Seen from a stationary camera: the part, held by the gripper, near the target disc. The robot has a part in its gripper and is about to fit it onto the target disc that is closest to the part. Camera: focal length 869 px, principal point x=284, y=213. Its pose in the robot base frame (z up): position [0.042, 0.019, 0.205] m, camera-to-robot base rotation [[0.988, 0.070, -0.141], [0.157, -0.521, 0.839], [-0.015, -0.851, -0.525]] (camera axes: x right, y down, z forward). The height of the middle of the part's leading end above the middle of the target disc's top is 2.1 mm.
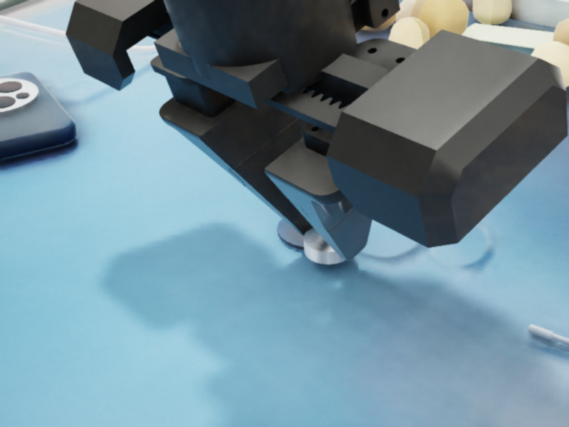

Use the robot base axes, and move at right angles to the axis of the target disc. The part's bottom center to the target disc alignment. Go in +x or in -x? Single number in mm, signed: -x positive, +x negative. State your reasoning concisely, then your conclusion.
Move right ≈ -6.8 mm, along [0.99, 0.12, 0.00]
Move away from the camera ≈ 19.3 mm, along [-0.12, 0.99, 0.00]
x: -6.8 × 0.99 + 19.3 × -0.12 = -9.0 mm
Answer: 9.0
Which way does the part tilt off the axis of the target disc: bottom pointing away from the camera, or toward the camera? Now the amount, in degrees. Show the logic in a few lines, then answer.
If it were straight, the part would be seen about 56° from end-on
It's seen about 54° from end-on
Its back end leans 56 - 54 = 2° toward the camera, so its bottom points away from the camera
Answer: away, 2 degrees
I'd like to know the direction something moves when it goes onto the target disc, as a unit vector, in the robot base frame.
[0.00, 0.00, -1.00]
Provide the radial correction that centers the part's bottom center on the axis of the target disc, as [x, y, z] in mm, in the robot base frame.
[-9.0, 18.4, 0.0]
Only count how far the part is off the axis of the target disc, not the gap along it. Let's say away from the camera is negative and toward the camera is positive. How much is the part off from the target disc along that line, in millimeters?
+19.3 mm
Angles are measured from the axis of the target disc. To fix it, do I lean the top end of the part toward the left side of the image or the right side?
Right side
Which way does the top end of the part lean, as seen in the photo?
Left
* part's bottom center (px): x=329, y=249
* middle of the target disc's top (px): x=312, y=227
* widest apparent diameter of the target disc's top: 71 px
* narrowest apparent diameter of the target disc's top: 38 px
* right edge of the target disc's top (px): x=348, y=228
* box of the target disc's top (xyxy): [277, 209, 348, 247]
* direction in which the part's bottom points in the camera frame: [0.06, 0.84, 0.55]
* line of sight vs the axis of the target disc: 57 degrees
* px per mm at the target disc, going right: 2.4
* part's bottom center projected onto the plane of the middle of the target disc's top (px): x=329, y=253
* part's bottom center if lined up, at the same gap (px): x=312, y=223
